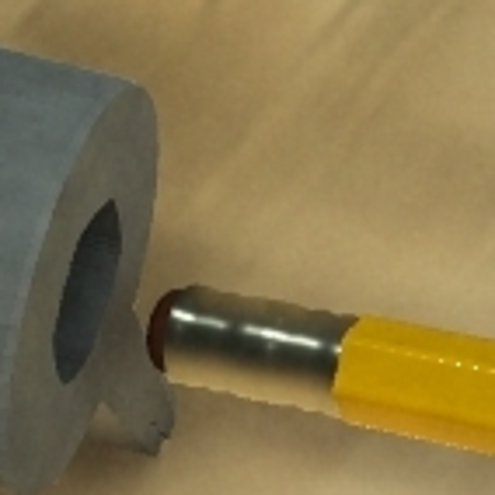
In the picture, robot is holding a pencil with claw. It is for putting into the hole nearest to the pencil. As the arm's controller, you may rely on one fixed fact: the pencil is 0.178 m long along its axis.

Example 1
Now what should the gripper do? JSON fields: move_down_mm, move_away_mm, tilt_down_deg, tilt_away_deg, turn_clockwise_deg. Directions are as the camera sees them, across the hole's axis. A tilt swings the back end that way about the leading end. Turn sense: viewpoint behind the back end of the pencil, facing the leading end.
{"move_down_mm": -1.3, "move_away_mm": -7.7, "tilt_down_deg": 2, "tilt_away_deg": 13, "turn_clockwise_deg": 0}
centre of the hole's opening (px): (88, 289)
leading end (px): (162, 328)
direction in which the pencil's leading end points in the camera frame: [-0.94, -0.17, 0.29]
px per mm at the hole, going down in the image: 14.6
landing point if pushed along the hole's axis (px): (109, 314)
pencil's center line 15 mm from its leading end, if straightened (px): (362, 379)
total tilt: 13°
